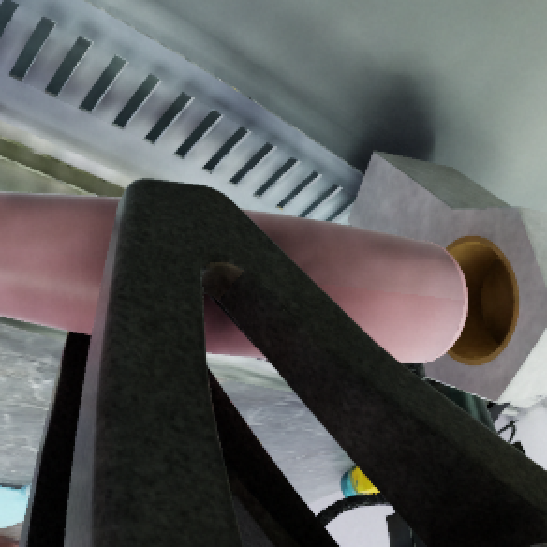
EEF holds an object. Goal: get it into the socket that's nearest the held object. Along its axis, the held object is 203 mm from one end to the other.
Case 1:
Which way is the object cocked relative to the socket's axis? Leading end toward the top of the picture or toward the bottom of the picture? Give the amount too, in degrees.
0°

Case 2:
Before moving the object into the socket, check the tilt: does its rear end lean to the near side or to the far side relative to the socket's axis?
near side

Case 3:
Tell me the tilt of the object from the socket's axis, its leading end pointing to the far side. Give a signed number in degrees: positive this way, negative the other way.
11
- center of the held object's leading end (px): [422, 299]
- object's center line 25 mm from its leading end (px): [345, 297]
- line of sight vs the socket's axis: 43°
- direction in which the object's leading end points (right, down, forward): [0.83, 0.08, 0.56]
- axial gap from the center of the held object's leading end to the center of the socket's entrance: 16.1 mm
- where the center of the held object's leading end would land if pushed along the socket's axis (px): [469, 300]
